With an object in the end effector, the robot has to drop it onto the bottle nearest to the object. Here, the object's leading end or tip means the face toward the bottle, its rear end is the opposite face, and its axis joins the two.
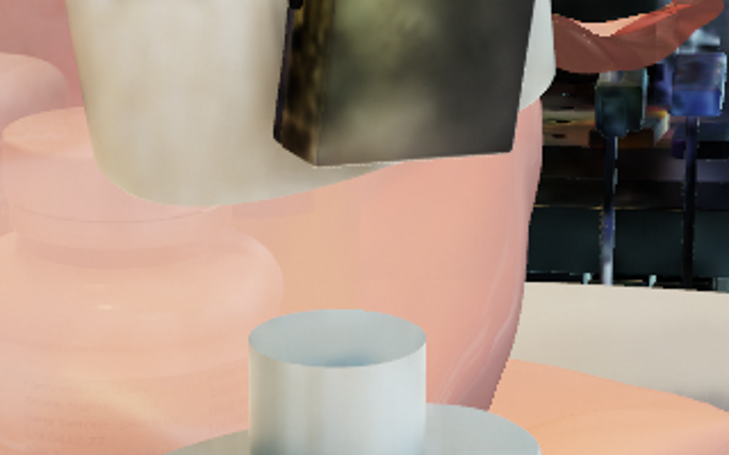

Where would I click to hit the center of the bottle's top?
[337, 336]

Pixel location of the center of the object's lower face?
[333, 110]

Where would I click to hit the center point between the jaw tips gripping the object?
[303, 95]

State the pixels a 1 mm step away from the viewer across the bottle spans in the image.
3.3

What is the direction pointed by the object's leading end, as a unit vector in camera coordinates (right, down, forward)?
[0.04, 0.87, 0.49]

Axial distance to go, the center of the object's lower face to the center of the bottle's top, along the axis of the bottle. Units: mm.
25.3 mm

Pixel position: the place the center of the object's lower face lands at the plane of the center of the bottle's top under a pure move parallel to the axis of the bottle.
[332, 359]

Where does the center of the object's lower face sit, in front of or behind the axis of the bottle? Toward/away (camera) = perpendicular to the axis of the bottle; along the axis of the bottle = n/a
in front

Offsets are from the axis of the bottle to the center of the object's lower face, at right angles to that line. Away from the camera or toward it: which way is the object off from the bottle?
toward

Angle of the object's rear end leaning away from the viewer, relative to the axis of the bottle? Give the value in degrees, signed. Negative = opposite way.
-12

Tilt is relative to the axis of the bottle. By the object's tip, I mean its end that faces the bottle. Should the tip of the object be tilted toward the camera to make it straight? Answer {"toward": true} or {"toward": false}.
{"toward": true}

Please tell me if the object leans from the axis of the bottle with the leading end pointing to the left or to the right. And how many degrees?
right, 7°

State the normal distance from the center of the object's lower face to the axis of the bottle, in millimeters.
6.8 mm
